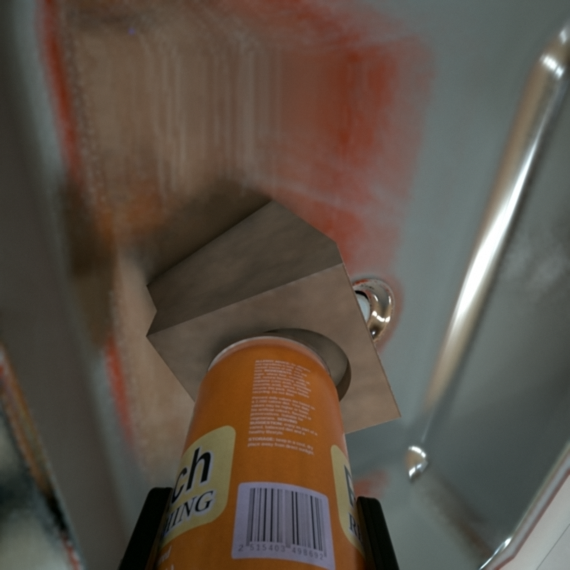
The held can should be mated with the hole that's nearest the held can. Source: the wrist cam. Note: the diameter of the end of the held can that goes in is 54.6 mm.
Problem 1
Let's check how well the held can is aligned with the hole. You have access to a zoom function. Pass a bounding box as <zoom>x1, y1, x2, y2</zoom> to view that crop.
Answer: <zoom>60, 230, 400, 570</zoom>
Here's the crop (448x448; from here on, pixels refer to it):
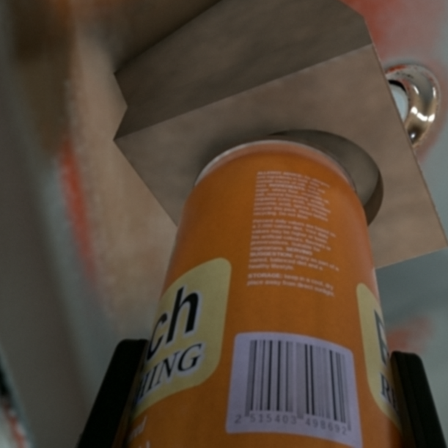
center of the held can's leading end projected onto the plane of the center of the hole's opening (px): (274,189)

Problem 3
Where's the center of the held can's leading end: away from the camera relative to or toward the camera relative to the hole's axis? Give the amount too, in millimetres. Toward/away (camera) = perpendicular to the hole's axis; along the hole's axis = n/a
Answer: toward, 4 mm

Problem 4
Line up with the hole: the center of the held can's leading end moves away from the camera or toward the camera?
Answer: away
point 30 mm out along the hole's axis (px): (304,270)

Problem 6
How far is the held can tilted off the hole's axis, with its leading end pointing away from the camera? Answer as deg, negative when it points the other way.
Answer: 1

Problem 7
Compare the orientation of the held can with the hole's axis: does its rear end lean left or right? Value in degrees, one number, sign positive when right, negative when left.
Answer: -1

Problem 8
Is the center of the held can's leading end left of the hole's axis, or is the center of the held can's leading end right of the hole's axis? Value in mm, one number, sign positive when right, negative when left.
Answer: -9

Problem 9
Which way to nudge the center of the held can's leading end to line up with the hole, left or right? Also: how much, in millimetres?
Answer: right, 9 mm
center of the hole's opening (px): (300,196)
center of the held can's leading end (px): (274,200)
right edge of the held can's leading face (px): (356,199)
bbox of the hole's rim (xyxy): [217, 129, 383, 254]
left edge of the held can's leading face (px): (192,202)
